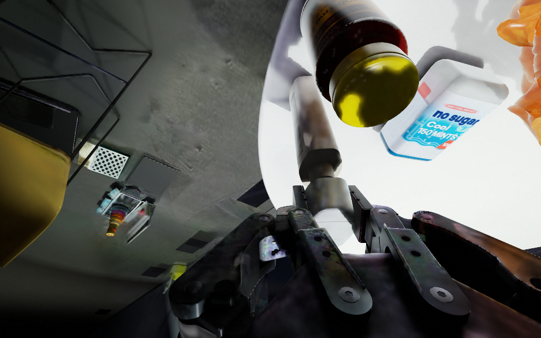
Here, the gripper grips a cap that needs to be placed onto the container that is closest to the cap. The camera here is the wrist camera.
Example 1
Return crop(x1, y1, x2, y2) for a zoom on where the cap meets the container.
crop(290, 150, 400, 260)
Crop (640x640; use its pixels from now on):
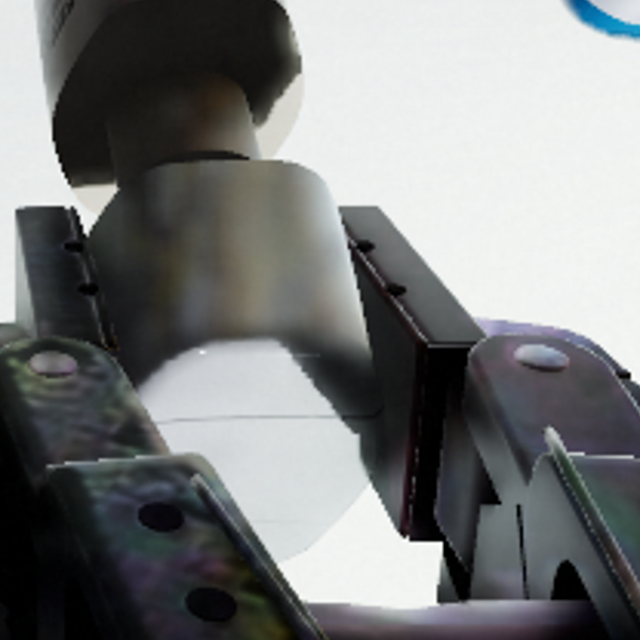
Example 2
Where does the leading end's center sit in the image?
[203, 292]
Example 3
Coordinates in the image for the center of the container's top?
[195, 195]
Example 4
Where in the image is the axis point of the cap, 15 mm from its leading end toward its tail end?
[225, 405]
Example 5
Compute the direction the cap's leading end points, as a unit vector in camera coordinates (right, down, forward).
[0.00, -0.71, 0.70]
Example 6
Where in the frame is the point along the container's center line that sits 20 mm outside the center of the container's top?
[227, 338]
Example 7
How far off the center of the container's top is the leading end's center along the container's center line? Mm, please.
14.9 mm
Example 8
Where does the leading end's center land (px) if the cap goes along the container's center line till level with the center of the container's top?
[180, 188]
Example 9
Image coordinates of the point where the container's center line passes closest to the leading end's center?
[218, 299]
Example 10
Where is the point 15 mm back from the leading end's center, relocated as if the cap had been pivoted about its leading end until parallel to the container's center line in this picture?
[228, 411]
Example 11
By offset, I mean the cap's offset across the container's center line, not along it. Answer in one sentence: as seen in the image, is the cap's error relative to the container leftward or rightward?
Its error is leftward.
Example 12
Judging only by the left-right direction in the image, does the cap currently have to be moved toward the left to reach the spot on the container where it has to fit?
No
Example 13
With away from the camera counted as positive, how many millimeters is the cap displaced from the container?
-2.1 mm
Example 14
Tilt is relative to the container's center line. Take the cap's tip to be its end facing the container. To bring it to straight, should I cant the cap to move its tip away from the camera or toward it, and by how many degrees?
Tip toward the camera, 5.4°
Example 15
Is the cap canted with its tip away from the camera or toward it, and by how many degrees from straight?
Tip away from the camera, 5.4°
